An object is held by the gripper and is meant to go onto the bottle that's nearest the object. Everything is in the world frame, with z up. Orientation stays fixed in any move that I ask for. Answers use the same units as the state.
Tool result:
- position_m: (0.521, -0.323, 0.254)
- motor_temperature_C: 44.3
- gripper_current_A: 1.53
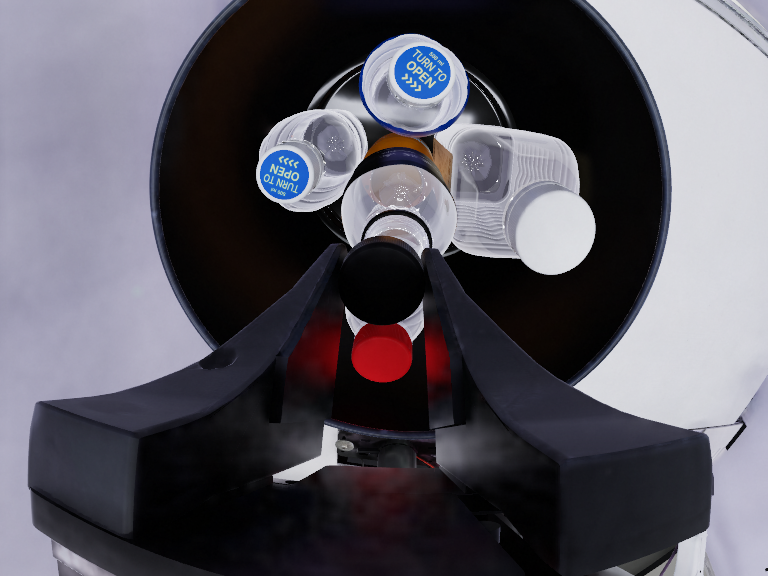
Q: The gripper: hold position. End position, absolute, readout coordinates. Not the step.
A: (0.521, -0.323, 0.254)

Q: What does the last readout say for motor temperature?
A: 44.3 C
